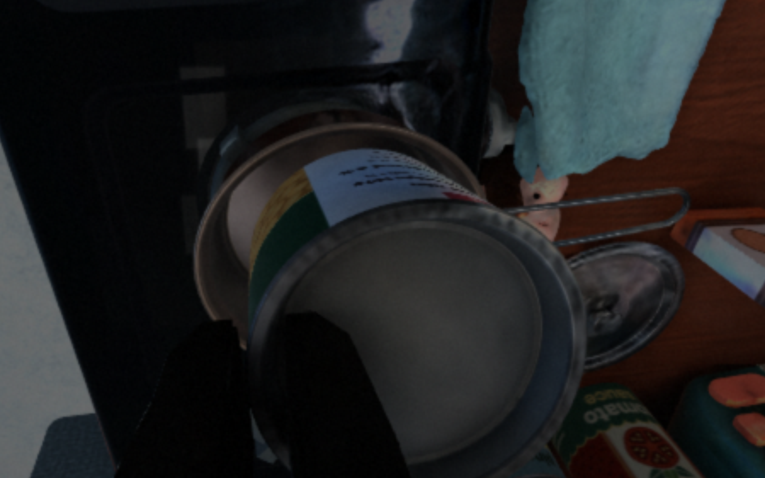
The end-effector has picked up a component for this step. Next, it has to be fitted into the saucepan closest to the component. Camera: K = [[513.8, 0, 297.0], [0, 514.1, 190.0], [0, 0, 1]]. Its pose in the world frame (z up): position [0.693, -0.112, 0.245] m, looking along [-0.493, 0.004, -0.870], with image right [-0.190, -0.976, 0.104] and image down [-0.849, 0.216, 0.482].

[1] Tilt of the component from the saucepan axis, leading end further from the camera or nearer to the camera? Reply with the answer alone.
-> further
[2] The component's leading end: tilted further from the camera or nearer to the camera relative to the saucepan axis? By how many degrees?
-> further, 14 deg
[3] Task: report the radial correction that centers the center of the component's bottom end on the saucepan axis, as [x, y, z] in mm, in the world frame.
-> [-9.7, 4.3, 0.0]
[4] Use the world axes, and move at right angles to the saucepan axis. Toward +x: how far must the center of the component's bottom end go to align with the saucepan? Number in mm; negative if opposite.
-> -9.7
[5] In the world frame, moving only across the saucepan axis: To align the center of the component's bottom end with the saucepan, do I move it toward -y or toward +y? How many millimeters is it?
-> +y, 4.3 mm
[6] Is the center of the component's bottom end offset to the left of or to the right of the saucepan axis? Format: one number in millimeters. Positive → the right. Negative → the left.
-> +5.4
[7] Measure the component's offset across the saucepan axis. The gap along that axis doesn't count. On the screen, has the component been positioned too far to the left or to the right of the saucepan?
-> It has been positioned too far to the right.
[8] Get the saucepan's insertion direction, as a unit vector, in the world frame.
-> [0.00, 0.00, -1.00]
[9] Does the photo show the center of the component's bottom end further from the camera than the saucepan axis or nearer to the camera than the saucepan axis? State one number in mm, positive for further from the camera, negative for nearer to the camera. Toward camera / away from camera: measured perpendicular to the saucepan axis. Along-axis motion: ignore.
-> -9.1
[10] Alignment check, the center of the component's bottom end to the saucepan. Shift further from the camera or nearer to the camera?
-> further
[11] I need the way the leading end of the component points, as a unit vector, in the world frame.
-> [-0.25, 0.03, -0.97]
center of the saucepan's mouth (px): [345, 263]
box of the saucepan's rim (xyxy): [204, 132, 481, 363]
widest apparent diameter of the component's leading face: 225 px
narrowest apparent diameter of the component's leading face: 205 px
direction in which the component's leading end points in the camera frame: [-0.08, -0.25, 0.96]
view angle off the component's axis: 25 deg
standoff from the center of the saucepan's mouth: 11.8 mm
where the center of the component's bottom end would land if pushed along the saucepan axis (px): [354, 236]
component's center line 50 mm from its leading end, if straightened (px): [413, 400]
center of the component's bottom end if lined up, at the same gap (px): [352, 286]
